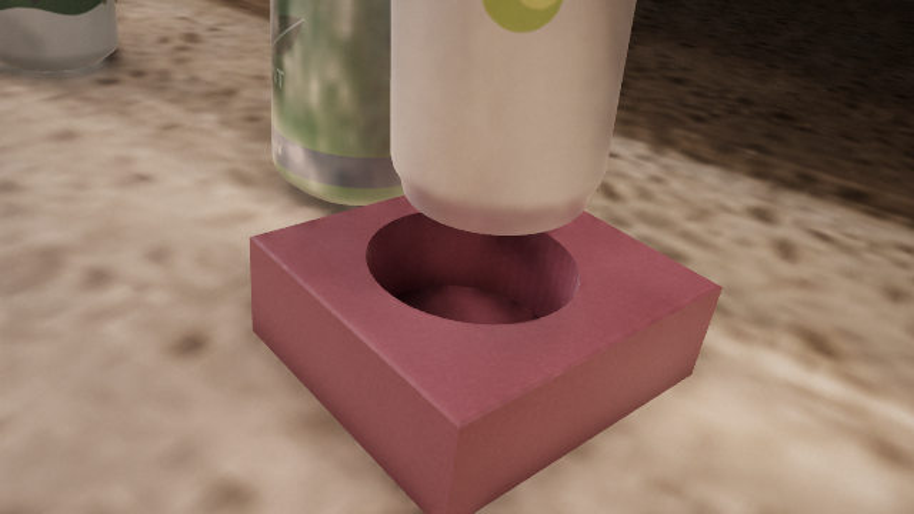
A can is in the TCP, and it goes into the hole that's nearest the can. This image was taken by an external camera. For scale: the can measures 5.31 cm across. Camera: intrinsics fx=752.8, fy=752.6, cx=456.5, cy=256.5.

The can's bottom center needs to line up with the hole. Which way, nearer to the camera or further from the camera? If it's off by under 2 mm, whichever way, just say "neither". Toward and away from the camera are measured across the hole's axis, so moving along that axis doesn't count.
neither
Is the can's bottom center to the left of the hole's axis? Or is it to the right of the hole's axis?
right
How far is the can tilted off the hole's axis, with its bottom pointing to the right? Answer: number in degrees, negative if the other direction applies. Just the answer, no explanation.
3.4
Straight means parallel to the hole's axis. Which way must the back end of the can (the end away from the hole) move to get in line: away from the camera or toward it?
Away from the camera
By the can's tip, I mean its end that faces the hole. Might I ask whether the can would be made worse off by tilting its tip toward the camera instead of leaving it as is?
No
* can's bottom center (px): (495, 188)
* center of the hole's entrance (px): (473, 260)
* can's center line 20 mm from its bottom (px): (501, 114)
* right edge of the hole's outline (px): (580, 276)
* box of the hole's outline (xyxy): [365, 209, 580, 324]
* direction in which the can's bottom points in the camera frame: [-0.05, 0.83, 0.55]
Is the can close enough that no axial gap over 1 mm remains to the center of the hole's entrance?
no
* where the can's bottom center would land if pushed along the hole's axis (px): (484, 259)
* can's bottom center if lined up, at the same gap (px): (483, 189)
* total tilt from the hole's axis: 4.4 degrees
